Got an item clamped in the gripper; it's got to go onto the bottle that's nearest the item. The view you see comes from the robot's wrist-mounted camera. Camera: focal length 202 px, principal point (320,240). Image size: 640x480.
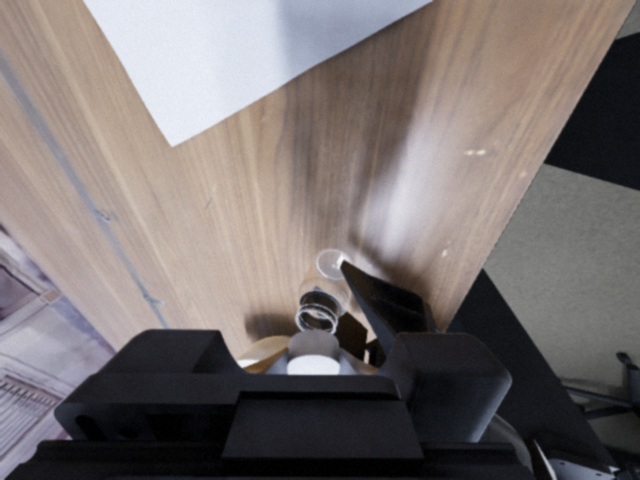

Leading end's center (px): (314,344)
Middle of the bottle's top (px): (314,324)
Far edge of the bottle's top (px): (311,336)
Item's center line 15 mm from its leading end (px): (314,365)
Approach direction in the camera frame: [0.25, -0.50, 0.83]
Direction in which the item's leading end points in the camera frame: [-0.01, -0.54, 0.84]
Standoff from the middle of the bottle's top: 11.0 mm
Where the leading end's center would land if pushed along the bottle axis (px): (318,331)
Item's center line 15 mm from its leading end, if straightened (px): (309,364)

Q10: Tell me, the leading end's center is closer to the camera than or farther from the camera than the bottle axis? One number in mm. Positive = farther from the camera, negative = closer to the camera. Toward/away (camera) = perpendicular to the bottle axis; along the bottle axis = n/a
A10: 6.2

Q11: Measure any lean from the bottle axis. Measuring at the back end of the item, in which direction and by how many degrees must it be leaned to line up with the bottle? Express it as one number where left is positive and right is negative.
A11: +15°

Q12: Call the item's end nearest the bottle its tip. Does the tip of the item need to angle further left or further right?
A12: Further right
